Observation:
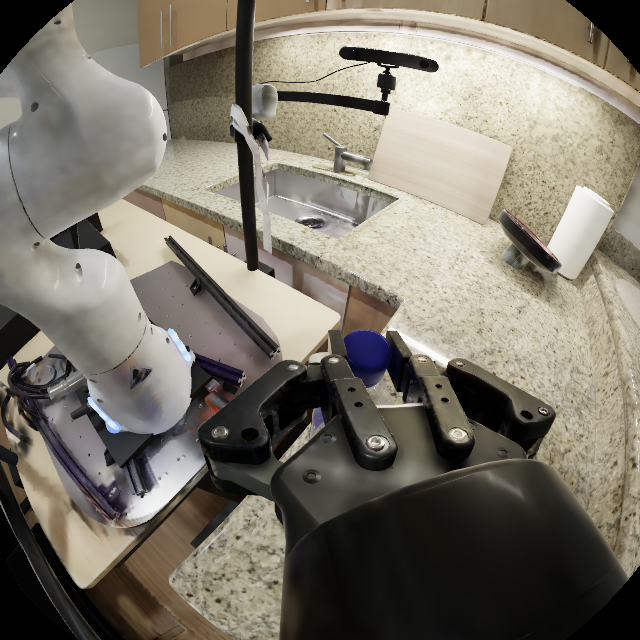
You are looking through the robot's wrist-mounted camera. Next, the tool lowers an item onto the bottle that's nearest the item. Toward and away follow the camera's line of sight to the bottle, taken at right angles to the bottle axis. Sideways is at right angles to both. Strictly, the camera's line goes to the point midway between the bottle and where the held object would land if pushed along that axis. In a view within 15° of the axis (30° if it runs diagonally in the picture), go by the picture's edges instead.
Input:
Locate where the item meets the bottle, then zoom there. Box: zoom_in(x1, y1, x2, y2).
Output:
zoom_in(310, 310, 430, 430)
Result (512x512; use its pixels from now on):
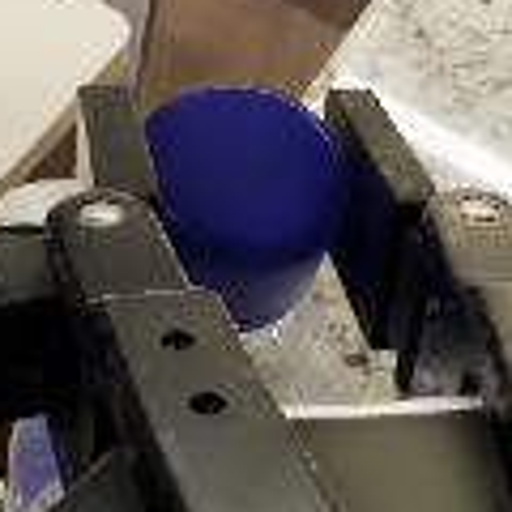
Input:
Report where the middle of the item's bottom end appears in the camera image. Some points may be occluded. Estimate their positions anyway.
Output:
[218, 244]
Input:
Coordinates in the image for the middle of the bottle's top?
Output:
[251, 303]
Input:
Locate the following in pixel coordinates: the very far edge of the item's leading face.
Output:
[248, 167]
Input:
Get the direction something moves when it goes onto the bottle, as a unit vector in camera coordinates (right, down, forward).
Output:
[-0.06, 0.67, 0.74]
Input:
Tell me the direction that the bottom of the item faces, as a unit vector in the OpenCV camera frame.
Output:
[-0.03, 0.64, 0.77]
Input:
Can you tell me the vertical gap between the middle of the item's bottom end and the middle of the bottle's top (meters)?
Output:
0.017 m
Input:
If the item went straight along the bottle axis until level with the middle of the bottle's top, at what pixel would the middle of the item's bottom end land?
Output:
[199, 300]
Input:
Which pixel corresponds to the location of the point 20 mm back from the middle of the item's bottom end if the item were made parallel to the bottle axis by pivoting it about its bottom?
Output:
[244, 165]
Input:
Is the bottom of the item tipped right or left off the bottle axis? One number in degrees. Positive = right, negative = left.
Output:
0
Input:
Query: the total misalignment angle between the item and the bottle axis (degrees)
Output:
2°
